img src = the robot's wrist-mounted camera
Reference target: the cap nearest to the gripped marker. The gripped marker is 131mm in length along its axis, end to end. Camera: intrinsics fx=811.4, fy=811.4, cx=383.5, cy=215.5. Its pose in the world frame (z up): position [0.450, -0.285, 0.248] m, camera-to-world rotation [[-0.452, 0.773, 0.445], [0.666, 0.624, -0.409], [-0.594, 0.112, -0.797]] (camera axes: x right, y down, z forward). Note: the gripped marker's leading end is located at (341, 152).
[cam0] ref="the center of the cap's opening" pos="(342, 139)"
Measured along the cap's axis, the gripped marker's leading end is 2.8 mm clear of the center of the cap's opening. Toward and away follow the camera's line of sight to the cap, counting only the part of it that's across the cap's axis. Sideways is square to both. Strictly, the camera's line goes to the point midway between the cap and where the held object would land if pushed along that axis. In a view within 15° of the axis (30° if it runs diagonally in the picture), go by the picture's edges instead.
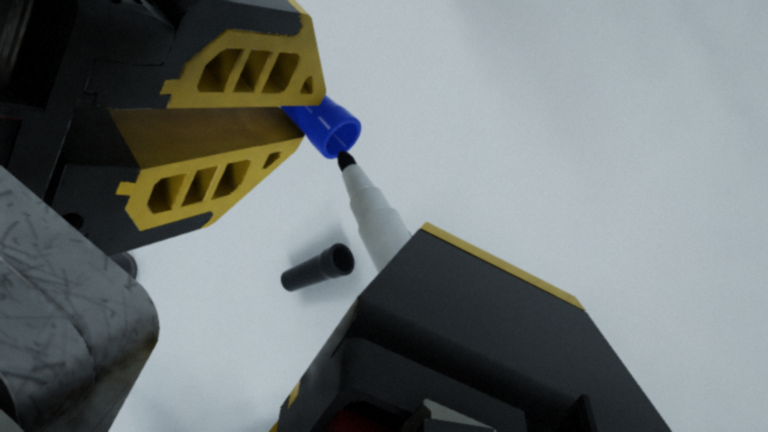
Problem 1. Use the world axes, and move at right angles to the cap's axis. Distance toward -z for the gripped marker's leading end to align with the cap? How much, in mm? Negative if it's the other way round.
1.5
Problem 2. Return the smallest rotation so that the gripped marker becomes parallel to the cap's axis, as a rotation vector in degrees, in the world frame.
[-20, 0, 3]
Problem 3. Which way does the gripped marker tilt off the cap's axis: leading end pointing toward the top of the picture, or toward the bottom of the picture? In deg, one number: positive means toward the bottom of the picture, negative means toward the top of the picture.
-12
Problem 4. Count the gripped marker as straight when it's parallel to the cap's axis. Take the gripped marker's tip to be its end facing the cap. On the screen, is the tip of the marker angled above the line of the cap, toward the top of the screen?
Yes
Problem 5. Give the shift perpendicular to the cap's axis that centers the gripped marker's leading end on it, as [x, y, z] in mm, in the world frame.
[-2.3, 0.1, -1.5]
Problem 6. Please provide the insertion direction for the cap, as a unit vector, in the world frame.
[0.00, -1.00, -0.04]
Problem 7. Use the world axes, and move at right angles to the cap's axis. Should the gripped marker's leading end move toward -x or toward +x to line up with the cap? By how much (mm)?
2.3 mm -x
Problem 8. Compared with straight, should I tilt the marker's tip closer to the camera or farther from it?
Closer to the camera.
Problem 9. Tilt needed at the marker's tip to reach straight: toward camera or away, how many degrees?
Toward, 16°
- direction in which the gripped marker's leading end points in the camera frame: [-0.36, -0.66, 0.66]
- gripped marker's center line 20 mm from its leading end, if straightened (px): (388, 197)
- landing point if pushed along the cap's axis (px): (334, 146)
